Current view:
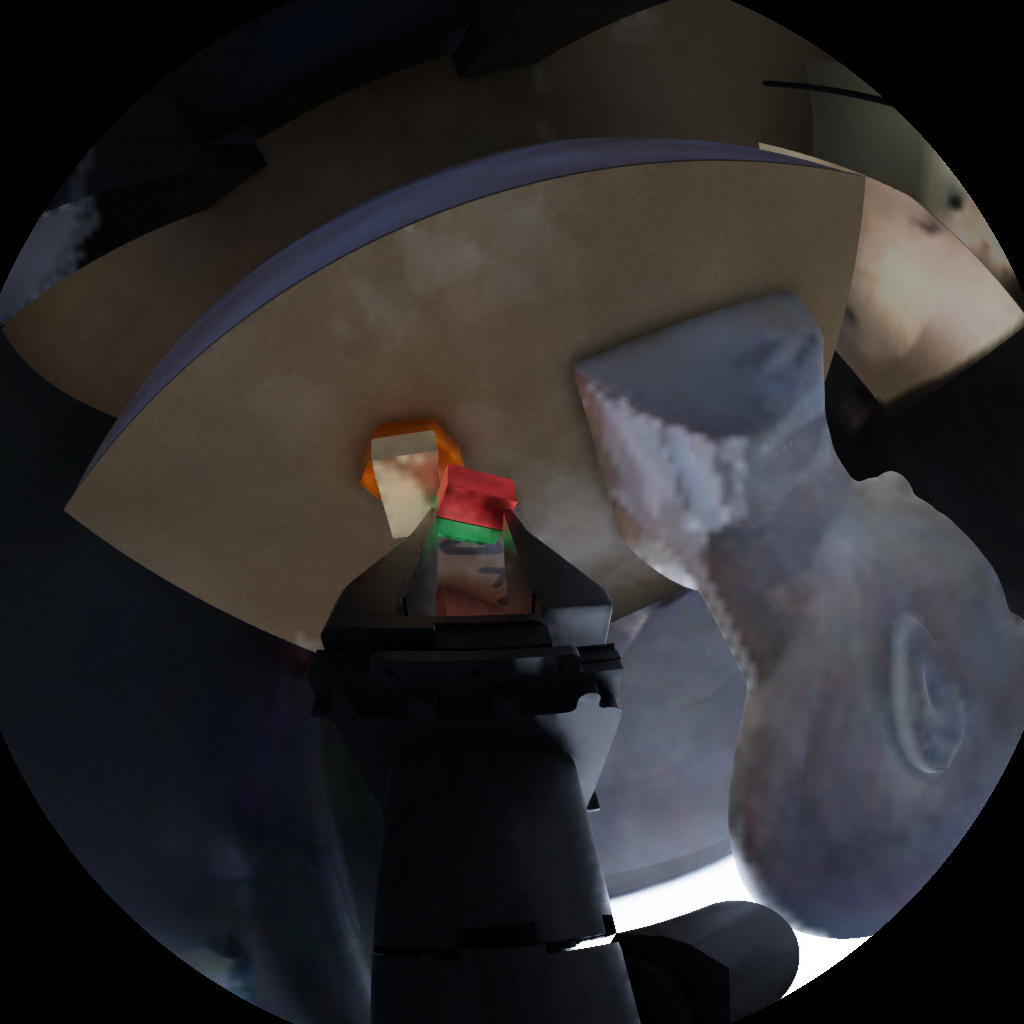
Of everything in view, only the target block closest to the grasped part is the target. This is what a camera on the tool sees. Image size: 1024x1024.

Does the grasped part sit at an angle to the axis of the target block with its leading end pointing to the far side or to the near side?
Far side
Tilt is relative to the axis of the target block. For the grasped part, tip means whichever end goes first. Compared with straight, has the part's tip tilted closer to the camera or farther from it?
Farther from the camera.
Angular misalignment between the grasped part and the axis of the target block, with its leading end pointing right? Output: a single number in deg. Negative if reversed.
8
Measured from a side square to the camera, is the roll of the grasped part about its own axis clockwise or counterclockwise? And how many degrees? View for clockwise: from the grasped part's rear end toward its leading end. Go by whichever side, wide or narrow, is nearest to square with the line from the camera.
Clockwise, 21°
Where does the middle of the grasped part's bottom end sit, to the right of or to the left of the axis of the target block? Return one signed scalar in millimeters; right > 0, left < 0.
28.2
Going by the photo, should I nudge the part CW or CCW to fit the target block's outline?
Nudge it 20° CCW.
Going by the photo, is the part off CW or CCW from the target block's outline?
It's off 20° CW.
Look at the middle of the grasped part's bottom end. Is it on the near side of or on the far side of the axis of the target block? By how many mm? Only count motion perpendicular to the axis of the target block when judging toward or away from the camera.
Near side, 1.7 mm
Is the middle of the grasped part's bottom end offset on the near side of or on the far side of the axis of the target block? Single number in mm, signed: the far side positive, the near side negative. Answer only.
-1.7
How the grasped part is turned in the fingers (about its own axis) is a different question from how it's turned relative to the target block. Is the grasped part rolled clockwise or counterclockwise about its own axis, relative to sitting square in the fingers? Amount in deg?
Clockwise, 20°
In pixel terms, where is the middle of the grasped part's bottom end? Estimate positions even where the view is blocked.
(471, 494)
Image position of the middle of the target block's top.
(412, 500)
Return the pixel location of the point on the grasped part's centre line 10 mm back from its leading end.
(472, 508)
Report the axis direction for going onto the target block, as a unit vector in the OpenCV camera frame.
[-0.25, -0.76, 0.60]
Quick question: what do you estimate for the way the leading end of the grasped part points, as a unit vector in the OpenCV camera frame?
[-0.12, -0.67, 0.74]
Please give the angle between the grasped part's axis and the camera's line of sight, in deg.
39°
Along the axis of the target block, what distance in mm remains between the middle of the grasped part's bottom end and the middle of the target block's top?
4.6 mm
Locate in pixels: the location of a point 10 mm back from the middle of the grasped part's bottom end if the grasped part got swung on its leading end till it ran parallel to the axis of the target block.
(475, 510)
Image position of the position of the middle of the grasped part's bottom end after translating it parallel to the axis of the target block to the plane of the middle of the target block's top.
(469, 487)
